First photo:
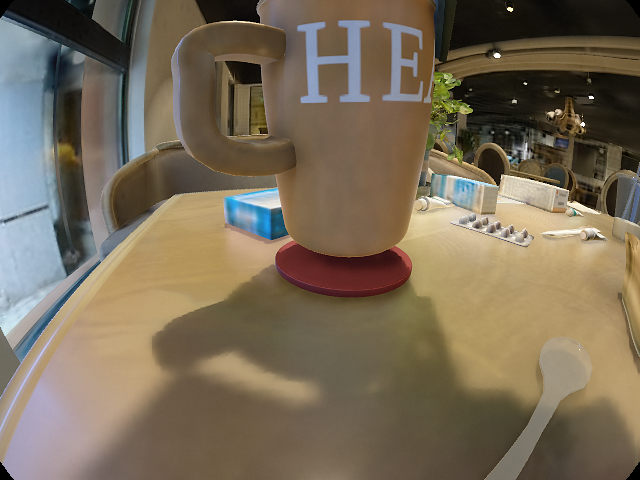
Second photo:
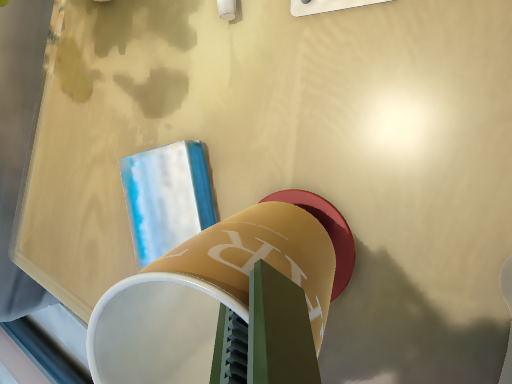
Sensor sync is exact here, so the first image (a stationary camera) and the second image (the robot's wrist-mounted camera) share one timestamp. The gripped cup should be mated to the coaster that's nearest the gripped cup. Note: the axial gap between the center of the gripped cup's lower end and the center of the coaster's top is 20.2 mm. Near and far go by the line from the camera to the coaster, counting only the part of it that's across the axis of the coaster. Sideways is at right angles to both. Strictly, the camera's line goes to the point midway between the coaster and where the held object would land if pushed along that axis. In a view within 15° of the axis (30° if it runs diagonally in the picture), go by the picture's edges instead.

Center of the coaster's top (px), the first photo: [344, 254]
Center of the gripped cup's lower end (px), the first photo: [346, 223]
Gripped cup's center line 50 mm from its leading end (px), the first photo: [347, 143]
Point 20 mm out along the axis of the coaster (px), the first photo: [346, 224]
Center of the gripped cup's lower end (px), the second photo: [279, 254]
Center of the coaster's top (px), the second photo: [292, 250]
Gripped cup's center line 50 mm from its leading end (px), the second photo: [253, 288]
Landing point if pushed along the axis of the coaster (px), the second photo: [291, 248]
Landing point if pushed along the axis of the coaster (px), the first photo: [344, 253]
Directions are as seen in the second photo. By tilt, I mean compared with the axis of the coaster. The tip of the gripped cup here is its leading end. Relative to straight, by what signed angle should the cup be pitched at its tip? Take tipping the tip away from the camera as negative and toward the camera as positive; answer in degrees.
+1.8°
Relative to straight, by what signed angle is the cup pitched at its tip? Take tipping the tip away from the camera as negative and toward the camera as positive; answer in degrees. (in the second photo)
-1.8°
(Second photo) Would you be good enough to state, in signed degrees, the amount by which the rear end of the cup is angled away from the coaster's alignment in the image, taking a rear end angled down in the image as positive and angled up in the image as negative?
+12.1°
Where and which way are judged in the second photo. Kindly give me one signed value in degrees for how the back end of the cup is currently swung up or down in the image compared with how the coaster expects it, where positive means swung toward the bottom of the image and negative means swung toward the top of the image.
+12.1°
